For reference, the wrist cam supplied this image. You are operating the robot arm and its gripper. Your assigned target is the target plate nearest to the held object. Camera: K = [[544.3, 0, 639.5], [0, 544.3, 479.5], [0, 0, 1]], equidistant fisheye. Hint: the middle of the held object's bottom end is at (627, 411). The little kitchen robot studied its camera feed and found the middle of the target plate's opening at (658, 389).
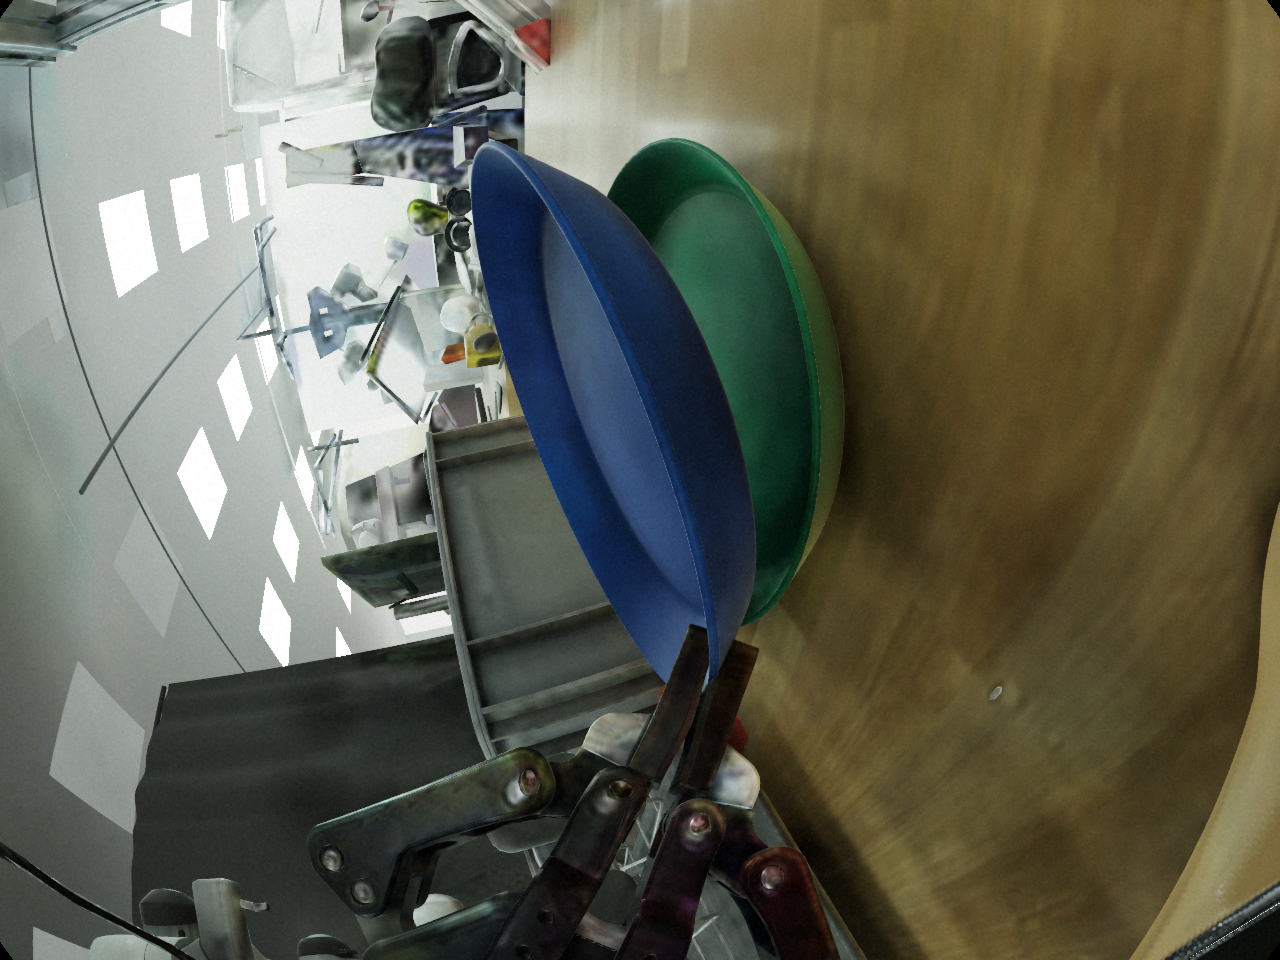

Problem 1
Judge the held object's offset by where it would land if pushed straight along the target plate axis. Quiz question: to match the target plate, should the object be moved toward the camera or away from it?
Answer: Away from it
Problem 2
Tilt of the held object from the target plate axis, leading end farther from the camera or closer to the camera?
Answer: closer
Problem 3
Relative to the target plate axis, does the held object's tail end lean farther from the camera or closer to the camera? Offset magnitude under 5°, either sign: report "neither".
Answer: neither
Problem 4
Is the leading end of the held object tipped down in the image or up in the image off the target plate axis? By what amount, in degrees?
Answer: up, 12°
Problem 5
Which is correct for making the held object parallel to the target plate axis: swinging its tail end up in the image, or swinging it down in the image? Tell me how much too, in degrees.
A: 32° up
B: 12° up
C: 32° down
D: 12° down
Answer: B
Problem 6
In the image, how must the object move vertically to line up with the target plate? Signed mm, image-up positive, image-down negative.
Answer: +6 mm
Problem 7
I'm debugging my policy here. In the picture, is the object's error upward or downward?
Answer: Downward
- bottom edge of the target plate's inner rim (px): (690, 612)
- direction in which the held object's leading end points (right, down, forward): [0.89, -0.38, 0.25]
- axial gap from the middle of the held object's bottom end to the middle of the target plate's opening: 21 mm
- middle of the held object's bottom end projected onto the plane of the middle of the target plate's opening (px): (684, 402)
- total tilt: 12°
